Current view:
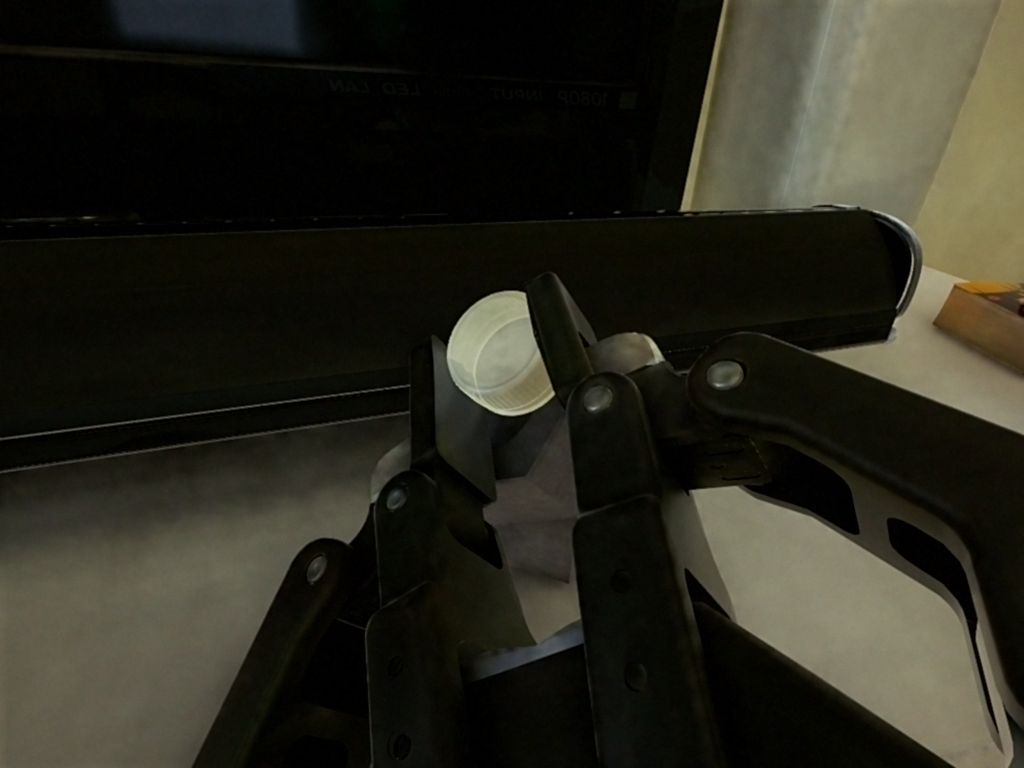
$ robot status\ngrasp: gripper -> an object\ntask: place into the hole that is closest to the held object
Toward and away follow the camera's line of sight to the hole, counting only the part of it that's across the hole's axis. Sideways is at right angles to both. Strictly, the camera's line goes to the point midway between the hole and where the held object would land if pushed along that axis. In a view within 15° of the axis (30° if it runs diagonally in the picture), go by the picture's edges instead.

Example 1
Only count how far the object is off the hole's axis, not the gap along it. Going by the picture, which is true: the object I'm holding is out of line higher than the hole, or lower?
higher
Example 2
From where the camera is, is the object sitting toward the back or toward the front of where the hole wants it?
front
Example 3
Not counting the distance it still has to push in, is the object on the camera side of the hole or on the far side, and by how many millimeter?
On the camera side, 4 mm.
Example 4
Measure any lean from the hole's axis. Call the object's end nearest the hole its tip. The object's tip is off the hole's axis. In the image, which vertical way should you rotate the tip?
Down
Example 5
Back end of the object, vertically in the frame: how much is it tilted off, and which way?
4°, down
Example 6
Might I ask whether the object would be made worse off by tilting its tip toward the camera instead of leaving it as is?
No
